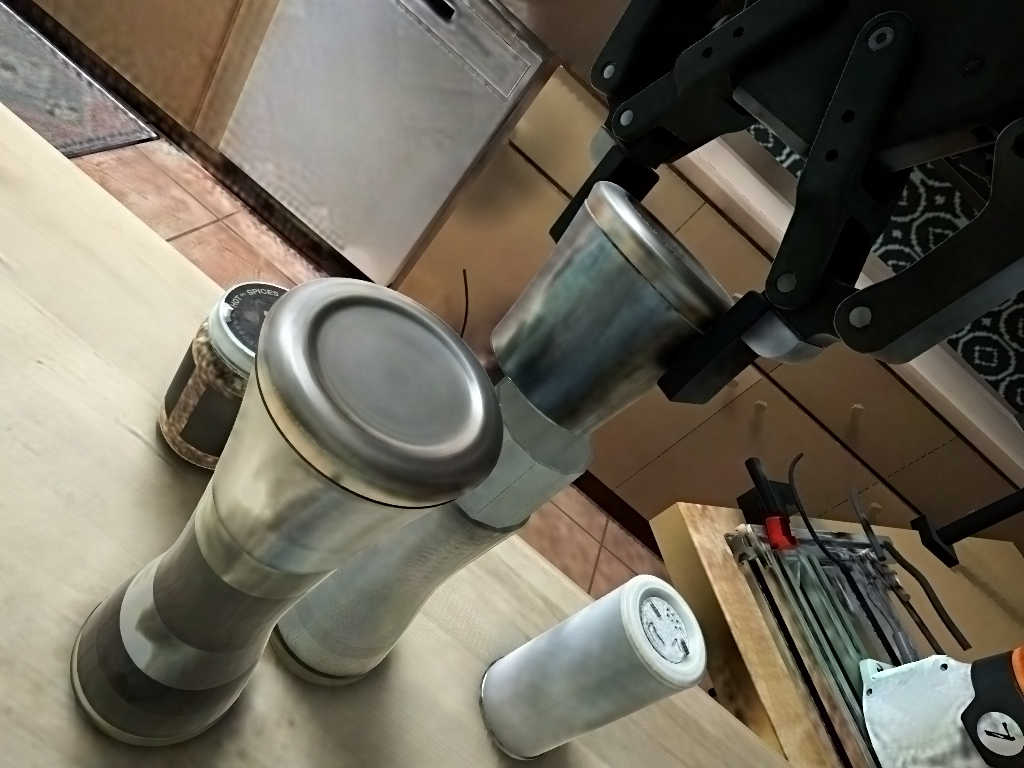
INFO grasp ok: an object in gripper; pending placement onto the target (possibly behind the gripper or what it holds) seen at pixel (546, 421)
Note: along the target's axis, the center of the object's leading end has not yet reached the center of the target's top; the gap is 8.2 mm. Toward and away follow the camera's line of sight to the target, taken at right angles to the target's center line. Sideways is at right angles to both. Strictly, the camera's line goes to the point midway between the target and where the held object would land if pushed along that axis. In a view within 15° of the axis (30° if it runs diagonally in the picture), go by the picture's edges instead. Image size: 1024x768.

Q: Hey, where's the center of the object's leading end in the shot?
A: (543, 380)

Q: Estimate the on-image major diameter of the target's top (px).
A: 125 px

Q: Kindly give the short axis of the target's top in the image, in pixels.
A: 68 px

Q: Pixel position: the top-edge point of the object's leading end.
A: (495, 328)

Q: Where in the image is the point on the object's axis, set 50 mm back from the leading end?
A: (652, 276)

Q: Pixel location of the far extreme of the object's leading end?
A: (560, 365)

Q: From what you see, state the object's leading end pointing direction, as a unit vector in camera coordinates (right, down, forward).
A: [-0.66, 0.64, 0.38]

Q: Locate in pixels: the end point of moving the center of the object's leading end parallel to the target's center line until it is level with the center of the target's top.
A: (528, 393)

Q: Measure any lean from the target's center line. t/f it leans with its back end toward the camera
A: false

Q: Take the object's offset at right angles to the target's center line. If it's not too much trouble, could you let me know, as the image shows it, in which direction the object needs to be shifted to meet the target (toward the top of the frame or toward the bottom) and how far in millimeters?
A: Toward the bottom of the frame, 11.0 mm

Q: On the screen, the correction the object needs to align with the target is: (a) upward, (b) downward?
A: (b) downward

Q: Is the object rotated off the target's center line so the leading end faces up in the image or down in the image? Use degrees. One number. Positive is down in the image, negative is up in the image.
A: 0.2
